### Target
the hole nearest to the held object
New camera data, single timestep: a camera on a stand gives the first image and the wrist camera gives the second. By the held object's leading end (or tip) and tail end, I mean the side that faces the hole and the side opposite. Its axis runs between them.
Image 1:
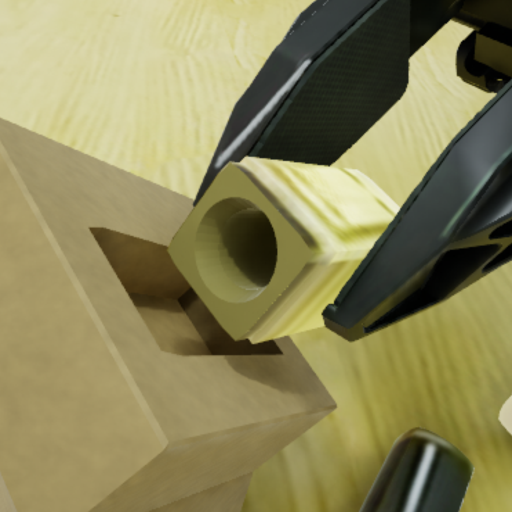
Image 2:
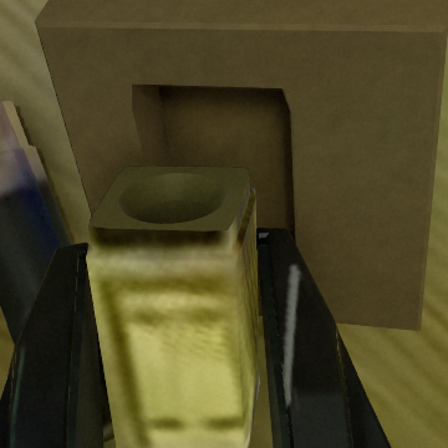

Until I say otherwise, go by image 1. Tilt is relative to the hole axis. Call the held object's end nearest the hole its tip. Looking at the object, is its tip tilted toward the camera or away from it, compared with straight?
away
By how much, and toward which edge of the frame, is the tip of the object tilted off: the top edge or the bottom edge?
9° toward the bottom edge
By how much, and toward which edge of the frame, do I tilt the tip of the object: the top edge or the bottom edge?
9° toward the top edge
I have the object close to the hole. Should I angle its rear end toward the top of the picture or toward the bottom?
Bottom
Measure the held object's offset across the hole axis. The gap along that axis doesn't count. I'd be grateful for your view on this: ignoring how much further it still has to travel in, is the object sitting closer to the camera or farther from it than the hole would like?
farther
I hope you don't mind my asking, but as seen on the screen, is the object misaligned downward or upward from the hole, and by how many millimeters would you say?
Downward, 7.1 mm
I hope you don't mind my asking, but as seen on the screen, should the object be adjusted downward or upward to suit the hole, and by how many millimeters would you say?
Upward, 7.1 mm
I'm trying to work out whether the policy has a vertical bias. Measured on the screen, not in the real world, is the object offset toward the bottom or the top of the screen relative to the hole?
Bottom
